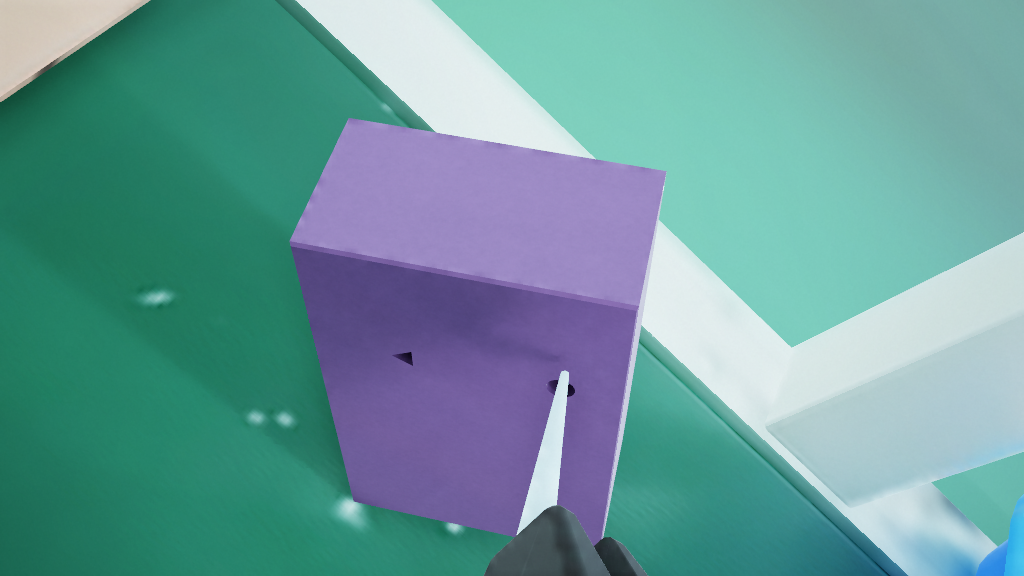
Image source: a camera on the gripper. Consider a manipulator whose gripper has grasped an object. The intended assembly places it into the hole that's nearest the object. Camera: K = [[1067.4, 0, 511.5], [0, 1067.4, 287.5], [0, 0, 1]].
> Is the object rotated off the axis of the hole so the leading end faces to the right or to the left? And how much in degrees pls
Left, 2 degrees
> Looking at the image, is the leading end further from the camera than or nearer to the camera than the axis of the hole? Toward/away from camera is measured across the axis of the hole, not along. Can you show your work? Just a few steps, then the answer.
Leading end at [564, 373], hole at [560, 388]
Gap along the axis ≈ 3.0 mm
Pushed straight in, it lands at [568, 359]
Its miss has a component of 30.4 px nearer to the camera
Scale that way ≈ 3.21 px/mm
Offset = 30.4 / 3.21 = 9.5 mm
Answer: Nearer
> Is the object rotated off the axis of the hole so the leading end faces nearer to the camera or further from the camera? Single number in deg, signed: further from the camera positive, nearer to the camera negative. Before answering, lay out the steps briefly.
Leading end at [564, 373]
20 mm back along its center line: [547, 467]
If it were straight, that would be at [539, 478]
The difference has a component of 10.7 px nearer to the camera
At about 3.1 px/mm, that's 10.7 / 3.1 = 3.5 mm
Its tail end leans asin(3.5 / 20) = 10° that way, so its leading end points further from the camera
Answer: +10
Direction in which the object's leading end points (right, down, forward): [0.17, -0.66, 0.73]
